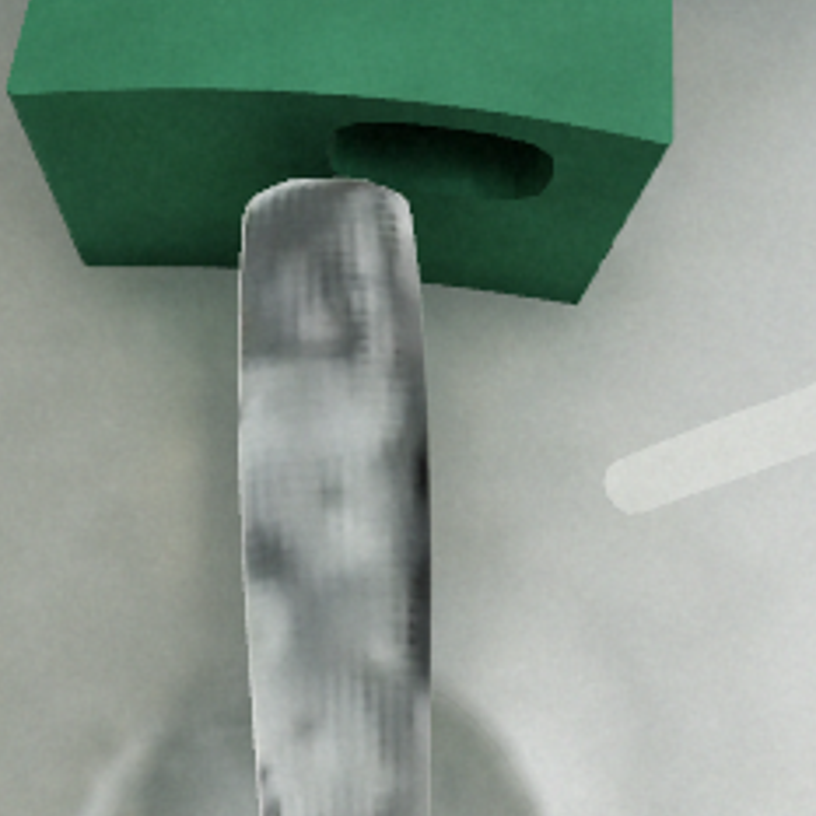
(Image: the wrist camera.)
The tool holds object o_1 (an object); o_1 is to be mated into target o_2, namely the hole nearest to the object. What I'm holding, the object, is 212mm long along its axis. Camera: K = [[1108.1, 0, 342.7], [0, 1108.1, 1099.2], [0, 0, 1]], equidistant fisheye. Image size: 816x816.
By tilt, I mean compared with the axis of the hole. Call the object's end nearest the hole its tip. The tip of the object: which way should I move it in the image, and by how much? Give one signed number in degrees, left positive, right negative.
-6.4°
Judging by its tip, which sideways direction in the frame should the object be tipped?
Right
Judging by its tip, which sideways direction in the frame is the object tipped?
Left
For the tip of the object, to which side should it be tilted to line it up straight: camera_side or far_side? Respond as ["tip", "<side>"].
["tip", "camera_side"]
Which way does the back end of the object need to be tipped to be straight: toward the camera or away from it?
The back end needs to be tipped away from the camera.
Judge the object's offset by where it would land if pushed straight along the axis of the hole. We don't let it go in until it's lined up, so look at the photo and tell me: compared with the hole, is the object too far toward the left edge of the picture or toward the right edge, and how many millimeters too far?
Toward the left edge, 10 mm
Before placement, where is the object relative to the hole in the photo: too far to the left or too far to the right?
It's too far to the left.
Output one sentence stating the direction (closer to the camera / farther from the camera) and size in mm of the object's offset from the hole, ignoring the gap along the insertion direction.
The object is 3 mm farther from the camera.
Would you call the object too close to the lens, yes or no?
No
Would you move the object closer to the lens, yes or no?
Yes
